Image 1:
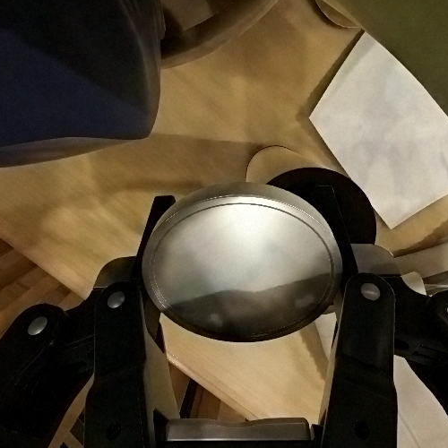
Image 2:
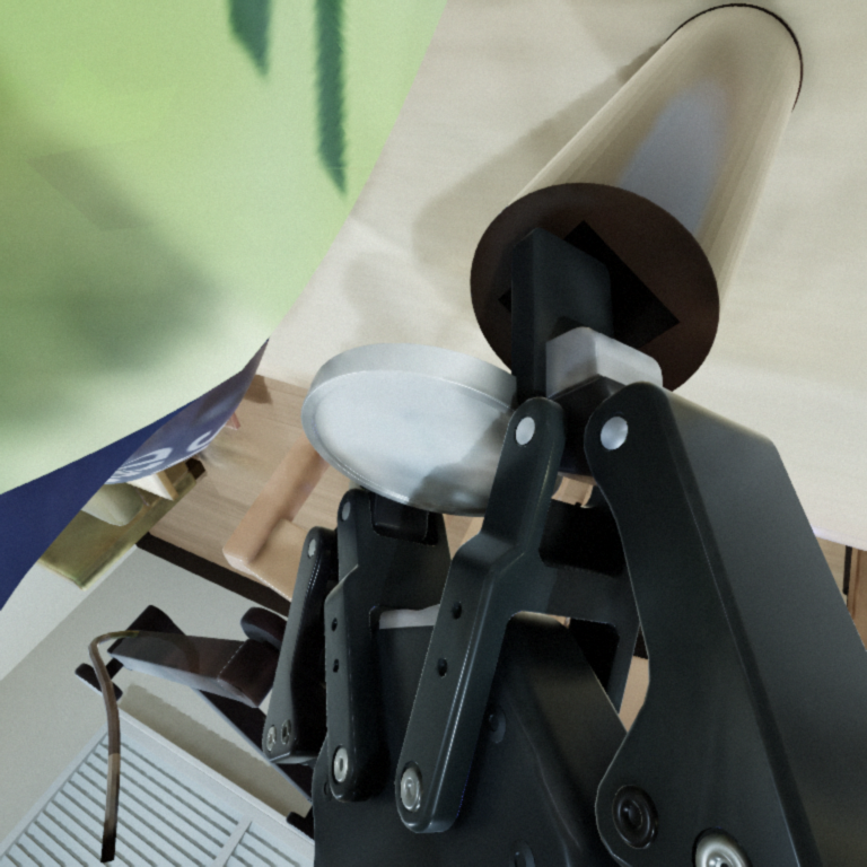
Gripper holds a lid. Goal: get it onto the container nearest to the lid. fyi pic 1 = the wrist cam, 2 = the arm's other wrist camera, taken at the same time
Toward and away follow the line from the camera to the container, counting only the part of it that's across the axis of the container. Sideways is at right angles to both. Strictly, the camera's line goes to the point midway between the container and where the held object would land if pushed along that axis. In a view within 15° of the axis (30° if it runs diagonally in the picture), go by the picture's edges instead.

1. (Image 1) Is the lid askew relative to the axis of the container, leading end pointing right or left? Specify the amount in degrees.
Right, 4 degrees

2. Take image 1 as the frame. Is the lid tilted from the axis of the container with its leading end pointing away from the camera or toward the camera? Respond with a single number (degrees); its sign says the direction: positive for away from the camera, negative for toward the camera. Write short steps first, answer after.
Leading end at (242, 263)
10 mm back along its center line: (241, 289)
If it were straight, that would be at (241, 279)
The difference has a component of 10.5 px away from the camera
At about 3.44 px/mm, that's 10.5 / 3.44 = 3.1 mm
Its tail end leans asin(3.1 / 10) = 18° that way, so its leading end points toward the camera
Answer: -18

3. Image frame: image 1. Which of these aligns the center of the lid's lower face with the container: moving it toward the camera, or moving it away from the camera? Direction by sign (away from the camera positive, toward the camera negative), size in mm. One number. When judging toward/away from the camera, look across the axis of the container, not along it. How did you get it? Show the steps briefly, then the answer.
Image 1: leading end at (242, 263), container at (309, 233)
Image 2: leading end at (436, 429), container at (582, 310)
Let g be the gap along the axis, d the offset away from image 1's camera, and s the offset to the right in image 1
s ≈ -25.0 mm
In image 1 it looks -1.8 mm out along the axis: 0.38 g + 0.89 d + 0.24 s = -1.8
In image 2 it looks 36.7 mm out along the axis: 0.58 g + 0.16 d - 0.8 s = 36.7
Solving: g = 31.2 mm, d = -8.6 mm
Answer: 8.6

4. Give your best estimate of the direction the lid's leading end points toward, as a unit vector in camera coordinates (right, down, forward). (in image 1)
[0.01, -0.47, 0.88]

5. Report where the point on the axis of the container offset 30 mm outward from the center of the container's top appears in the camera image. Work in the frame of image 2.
(531, 392)

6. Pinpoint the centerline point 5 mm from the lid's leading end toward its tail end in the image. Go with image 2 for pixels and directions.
(430, 448)

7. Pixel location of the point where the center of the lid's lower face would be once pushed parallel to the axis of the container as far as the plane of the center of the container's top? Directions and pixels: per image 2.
(494, 350)

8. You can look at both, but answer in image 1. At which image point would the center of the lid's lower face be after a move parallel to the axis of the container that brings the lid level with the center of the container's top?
(244, 229)

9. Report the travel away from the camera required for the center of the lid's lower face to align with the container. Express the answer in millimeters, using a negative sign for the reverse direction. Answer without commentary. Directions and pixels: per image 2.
-23.8

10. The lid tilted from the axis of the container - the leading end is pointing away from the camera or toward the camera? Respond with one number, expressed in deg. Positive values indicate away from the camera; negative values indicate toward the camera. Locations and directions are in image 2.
-7
